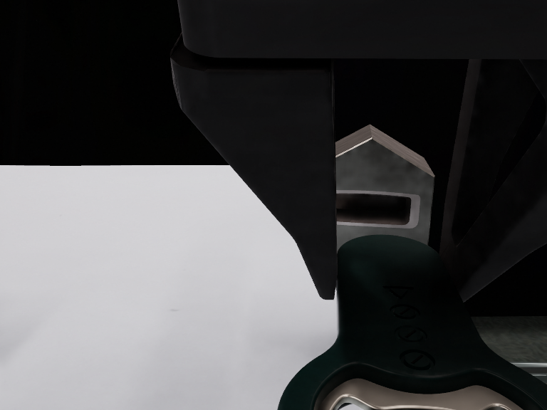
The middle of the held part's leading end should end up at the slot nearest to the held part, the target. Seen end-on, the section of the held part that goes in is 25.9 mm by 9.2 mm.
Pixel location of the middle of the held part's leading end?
[383, 248]
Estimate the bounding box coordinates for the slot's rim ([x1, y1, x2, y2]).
[325, 191, 411, 225]
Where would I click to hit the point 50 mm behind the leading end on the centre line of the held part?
[406, 355]
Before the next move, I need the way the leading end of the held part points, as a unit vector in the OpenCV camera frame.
[0.11, -0.32, 0.94]
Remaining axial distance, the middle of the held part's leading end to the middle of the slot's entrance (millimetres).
23.6 mm
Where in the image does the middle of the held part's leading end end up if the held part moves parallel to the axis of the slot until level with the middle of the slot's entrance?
[379, 221]
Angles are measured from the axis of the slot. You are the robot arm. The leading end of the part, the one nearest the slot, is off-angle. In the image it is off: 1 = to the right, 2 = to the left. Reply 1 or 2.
2
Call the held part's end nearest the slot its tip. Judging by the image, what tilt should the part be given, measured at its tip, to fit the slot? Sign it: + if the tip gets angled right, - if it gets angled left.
1.9°
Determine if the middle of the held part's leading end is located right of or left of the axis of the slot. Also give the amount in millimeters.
right, 3.4 mm
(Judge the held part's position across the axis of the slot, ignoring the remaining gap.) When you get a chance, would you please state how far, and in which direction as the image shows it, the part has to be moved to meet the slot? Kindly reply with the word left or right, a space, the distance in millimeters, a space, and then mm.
left 3.4 mm
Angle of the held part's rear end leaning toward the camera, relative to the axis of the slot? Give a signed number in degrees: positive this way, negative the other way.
-2.3
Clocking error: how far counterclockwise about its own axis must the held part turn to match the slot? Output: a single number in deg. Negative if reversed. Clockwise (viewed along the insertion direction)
-0.5
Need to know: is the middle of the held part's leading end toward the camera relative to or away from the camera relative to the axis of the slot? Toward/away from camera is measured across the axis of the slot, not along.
away
